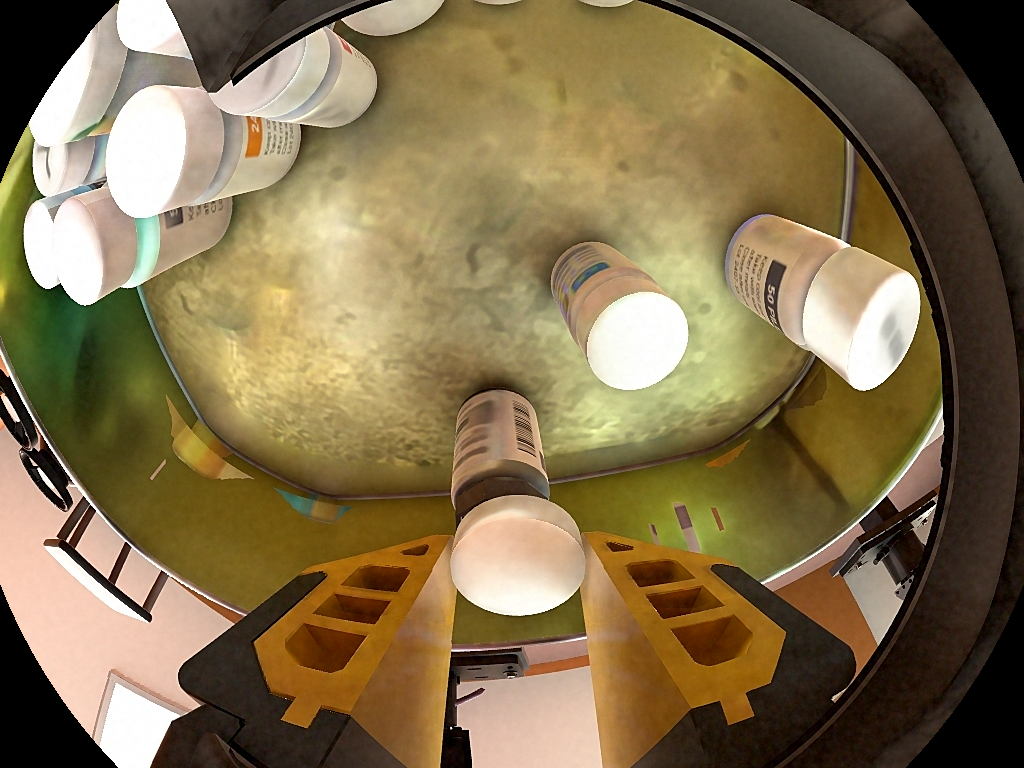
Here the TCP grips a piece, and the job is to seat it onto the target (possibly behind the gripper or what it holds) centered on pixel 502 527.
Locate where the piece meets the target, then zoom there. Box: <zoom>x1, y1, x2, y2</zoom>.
<zoom>390, 400, 630, 640</zoom>
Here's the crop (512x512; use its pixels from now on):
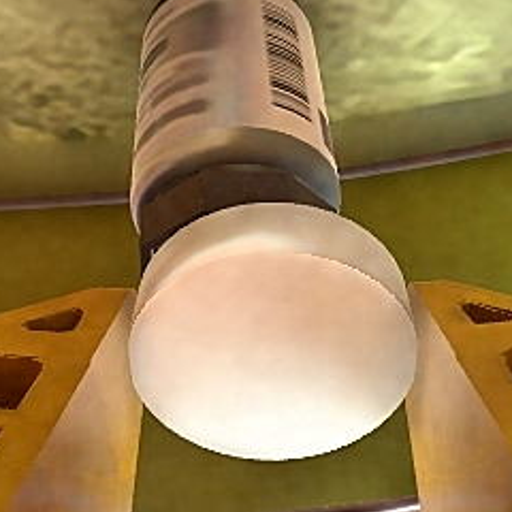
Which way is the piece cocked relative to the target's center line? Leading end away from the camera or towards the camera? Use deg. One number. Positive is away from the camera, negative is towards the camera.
19
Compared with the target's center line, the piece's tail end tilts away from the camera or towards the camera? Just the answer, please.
Towards
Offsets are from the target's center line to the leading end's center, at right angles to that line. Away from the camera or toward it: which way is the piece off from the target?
toward
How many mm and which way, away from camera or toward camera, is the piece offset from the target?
1.9 mm toward the camera.
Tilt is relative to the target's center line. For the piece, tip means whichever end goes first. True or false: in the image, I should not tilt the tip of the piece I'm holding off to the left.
False
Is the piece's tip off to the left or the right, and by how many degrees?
The right, 3°
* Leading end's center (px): (272, 312)
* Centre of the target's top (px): (239, 272)
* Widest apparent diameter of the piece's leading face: 267 px
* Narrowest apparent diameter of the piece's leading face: 204 px
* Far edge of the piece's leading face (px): (275, 405)
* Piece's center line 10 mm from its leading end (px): (272, 366)
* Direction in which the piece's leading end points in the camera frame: [0.01, -0.25, 0.97]
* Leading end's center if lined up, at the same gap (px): (242, 322)
